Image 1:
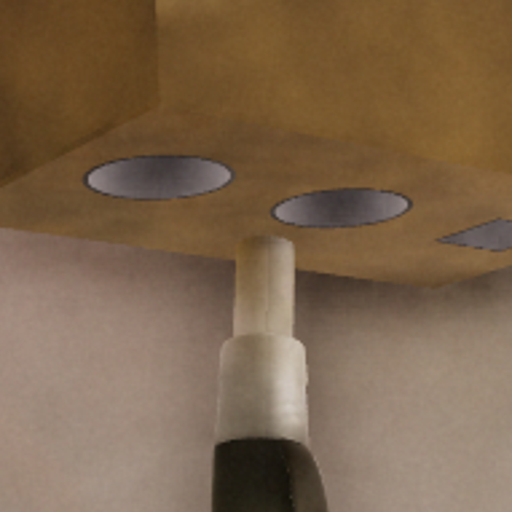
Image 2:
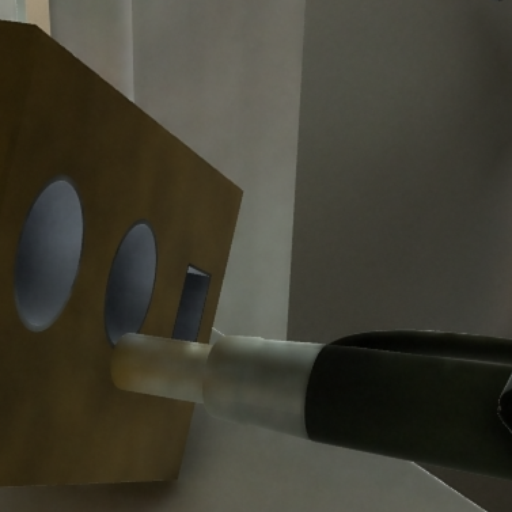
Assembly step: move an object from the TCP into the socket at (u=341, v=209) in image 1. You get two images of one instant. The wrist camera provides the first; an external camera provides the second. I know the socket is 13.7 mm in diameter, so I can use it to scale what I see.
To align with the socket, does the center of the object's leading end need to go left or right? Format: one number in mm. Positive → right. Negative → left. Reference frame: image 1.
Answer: 8.1

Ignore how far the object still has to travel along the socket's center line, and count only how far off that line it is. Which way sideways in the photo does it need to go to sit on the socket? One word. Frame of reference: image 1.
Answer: right

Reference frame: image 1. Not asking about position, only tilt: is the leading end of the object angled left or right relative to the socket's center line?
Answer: Right

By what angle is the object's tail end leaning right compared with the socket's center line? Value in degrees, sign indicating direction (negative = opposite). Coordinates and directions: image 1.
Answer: -3

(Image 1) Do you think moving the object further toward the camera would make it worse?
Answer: No

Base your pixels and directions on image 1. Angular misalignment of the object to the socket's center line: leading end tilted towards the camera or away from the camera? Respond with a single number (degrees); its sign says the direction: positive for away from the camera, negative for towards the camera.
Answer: 7

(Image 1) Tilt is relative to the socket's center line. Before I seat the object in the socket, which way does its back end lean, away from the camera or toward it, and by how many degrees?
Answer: Toward the camera, by 7 degrees.
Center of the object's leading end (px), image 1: (265, 244)
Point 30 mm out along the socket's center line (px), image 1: (359, 499)
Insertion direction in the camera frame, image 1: [-0.04, -0.97, 0.24]
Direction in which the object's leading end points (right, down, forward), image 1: [0.02, -0.94, 0.35]
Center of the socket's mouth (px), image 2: (131, 285)
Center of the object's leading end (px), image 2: (122, 360)
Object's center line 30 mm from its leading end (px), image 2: (398, 405)
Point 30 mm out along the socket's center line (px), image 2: (402, 341)
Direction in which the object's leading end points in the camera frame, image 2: [-0.89, -0.15, 0.44]
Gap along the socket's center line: 2.3 mm
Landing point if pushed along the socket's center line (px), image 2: (103, 356)
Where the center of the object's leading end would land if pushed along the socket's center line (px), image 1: (264, 223)

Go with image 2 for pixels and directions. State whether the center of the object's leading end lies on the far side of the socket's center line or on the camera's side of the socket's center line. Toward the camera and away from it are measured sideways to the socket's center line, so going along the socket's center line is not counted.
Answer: Camera's side

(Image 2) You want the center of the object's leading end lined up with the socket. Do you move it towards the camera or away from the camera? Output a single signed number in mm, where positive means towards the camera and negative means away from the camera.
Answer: -4.0

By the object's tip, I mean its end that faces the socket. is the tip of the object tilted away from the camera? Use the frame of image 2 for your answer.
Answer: yes
